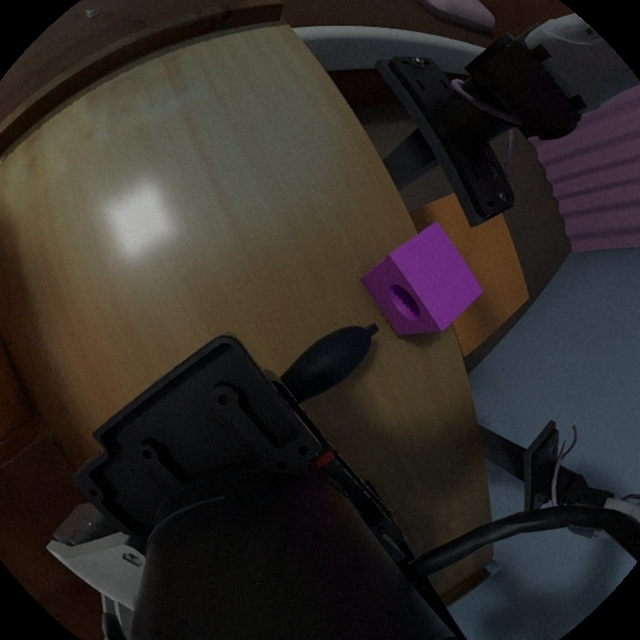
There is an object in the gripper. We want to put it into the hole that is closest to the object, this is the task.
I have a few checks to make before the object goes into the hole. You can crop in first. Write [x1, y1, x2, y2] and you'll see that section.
[280, 220, 480, 420]
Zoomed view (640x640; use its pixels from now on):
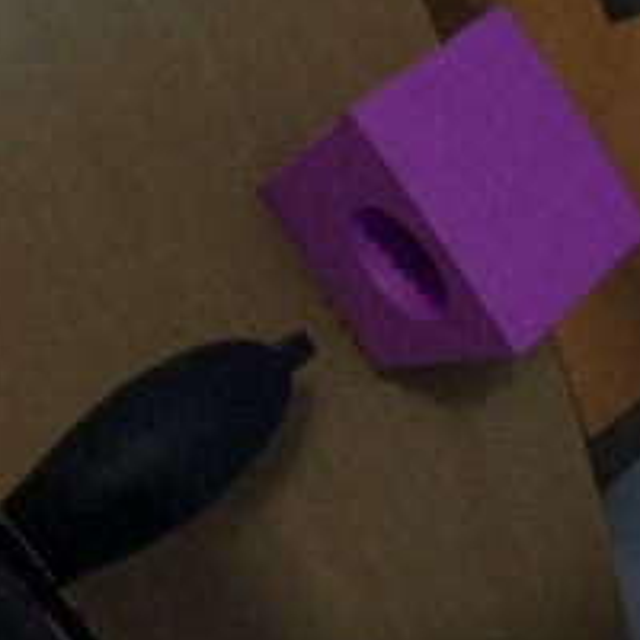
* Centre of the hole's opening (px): [397, 266]
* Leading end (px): [308, 338]
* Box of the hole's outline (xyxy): [349, 205, 449, 324]
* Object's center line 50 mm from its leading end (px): [96, 498]
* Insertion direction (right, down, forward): [0.80, -0.58, 0.16]
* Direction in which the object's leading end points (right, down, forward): [0.80, -0.57, 0.20]
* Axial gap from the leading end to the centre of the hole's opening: 26.4 mm
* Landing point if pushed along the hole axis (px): [405, 260]
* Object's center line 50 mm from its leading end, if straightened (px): [97, 499]

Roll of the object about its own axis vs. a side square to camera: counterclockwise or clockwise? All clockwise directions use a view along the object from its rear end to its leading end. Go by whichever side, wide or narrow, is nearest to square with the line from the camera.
Clockwise

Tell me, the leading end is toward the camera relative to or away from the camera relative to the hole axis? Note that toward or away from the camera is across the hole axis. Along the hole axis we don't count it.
Toward

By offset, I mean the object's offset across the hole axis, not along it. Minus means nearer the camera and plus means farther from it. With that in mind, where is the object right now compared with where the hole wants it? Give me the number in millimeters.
-4.4 mm

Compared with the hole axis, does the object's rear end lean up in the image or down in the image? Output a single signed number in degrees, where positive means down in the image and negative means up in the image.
0

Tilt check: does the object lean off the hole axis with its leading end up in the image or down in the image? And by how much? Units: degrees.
0°
